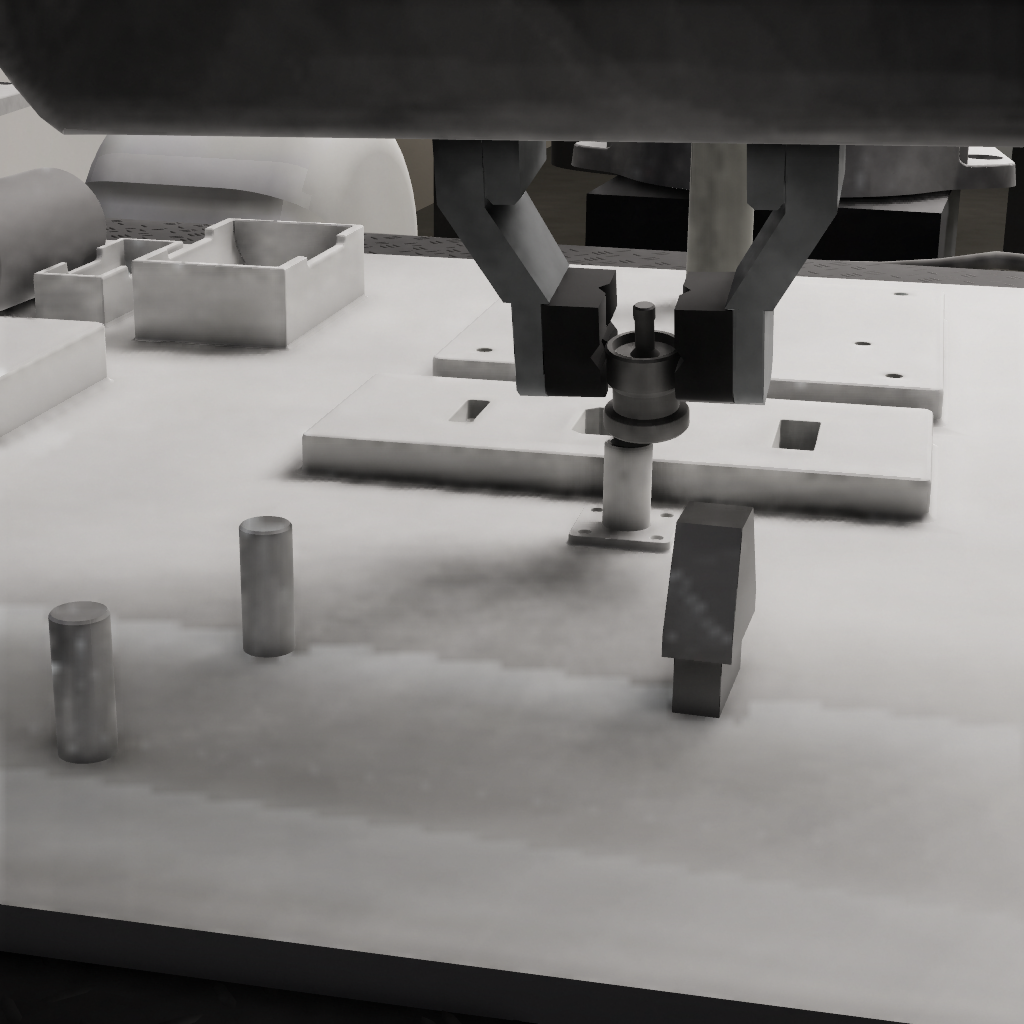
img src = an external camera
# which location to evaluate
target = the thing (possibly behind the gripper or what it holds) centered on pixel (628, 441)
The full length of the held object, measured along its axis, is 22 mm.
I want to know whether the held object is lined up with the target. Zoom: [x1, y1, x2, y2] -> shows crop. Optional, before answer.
[540, 250, 790, 500]
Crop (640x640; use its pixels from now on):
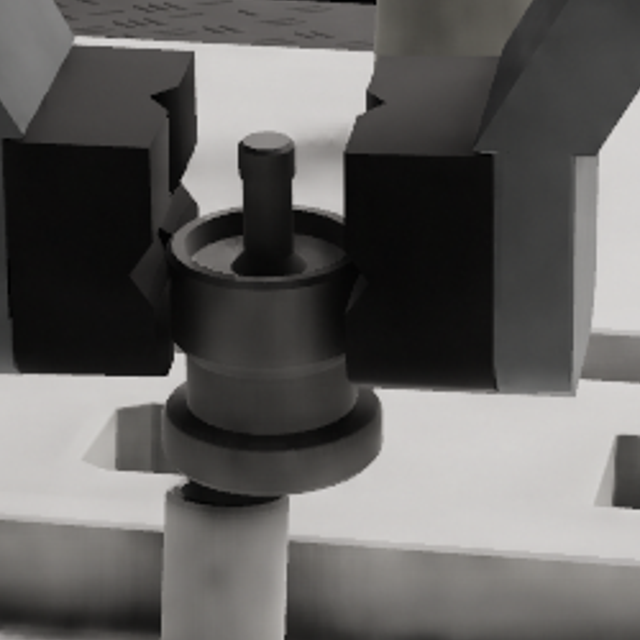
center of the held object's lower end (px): [272, 449]
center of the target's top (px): [227, 490]
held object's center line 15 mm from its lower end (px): [268, 242]
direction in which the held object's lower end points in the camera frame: [0.05, 0.88, 0.48]
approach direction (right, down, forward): [-0.01, 0.95, 0.31]
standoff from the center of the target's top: 3 mm
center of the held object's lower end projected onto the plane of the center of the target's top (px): [271, 491]
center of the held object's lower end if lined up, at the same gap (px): [228, 448]

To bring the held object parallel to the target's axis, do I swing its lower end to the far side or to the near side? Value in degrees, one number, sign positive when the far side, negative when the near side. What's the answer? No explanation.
-11

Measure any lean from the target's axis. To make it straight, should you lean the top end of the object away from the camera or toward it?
away
